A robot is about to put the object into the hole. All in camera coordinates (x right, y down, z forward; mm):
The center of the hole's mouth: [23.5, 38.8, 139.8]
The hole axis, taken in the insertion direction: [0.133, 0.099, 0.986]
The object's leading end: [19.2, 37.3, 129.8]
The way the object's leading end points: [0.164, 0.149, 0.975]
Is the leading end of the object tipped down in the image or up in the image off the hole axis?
Down

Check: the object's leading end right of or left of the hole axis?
Left

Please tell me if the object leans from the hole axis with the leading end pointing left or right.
Right
